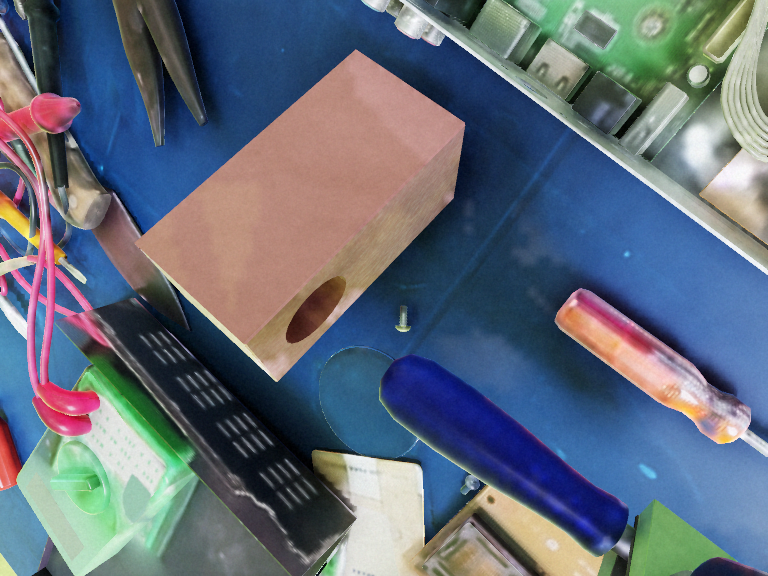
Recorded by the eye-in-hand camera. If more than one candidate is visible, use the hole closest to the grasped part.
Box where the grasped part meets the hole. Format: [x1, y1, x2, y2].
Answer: [110, 106, 580, 576]
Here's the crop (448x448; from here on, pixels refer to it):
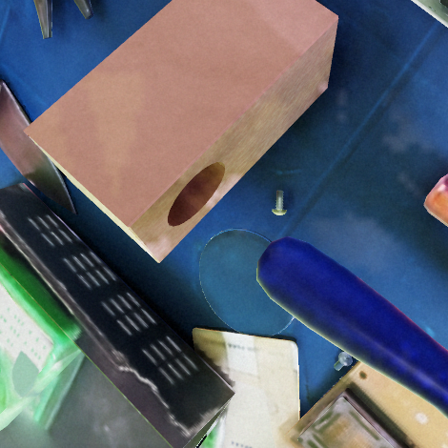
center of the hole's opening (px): [197, 194]
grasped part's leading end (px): [264, 252]
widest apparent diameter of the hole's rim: 82 px
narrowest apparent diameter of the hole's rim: 27 px
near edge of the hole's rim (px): [186, 185]
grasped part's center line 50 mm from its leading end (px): [415, 360]
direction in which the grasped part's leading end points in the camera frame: [-0.81, -0.57, 0.13]
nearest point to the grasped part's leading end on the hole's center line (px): [264, 252]
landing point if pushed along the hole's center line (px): [197, 194]
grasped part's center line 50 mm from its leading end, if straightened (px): [410, 377]
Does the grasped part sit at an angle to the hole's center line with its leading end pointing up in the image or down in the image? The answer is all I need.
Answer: down
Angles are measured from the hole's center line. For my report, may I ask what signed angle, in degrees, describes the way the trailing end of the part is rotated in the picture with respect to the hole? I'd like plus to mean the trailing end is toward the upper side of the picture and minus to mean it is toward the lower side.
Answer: +5°
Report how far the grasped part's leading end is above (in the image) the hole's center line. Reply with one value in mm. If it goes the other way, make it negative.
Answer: 0.0
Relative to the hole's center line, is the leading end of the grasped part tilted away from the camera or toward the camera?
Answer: toward
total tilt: 9°
